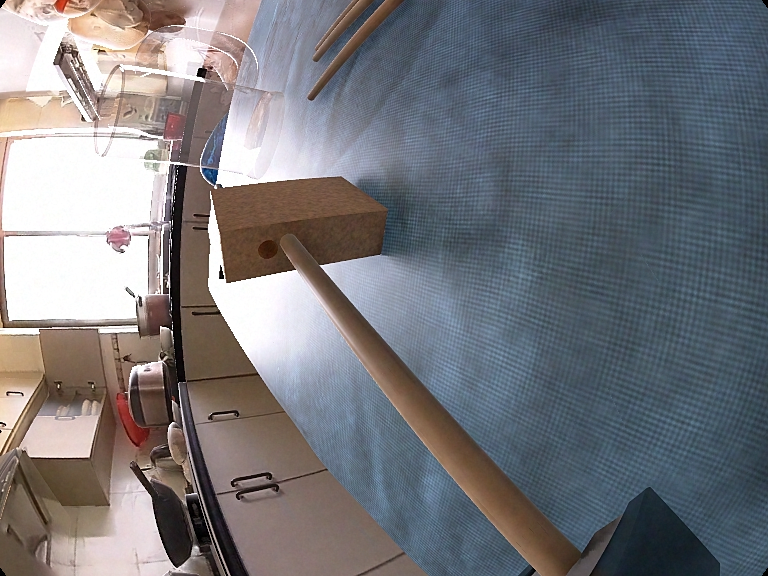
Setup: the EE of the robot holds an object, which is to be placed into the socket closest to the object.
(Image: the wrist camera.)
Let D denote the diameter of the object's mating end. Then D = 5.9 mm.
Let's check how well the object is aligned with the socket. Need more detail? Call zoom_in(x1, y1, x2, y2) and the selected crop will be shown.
zoom_in(230, 200, 330, 300)
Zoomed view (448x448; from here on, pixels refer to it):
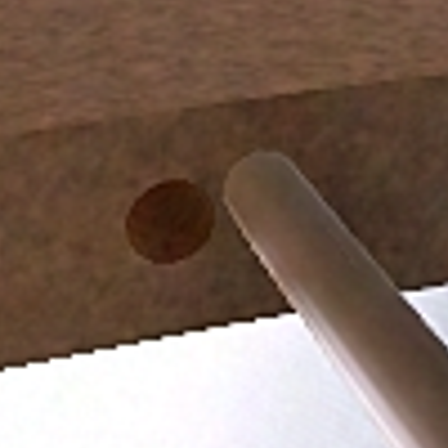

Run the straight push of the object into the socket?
No. Tilt the object's rear end 2° left and 2° to the near side, pivoting on its leading end. Shift the object 6.5 mm left and 3.3 mm to the far side. Then slide it straight in.

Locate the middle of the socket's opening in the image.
(170, 222)

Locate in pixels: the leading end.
(257, 182)

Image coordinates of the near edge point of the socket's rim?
(150, 187)

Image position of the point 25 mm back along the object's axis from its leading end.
(415, 392)

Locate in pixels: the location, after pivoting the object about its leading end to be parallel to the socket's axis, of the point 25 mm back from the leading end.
(392, 391)

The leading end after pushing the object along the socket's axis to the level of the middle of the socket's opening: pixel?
(230, 140)

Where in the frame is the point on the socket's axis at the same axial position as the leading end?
(193, 268)

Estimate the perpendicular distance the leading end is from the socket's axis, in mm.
7.3 mm
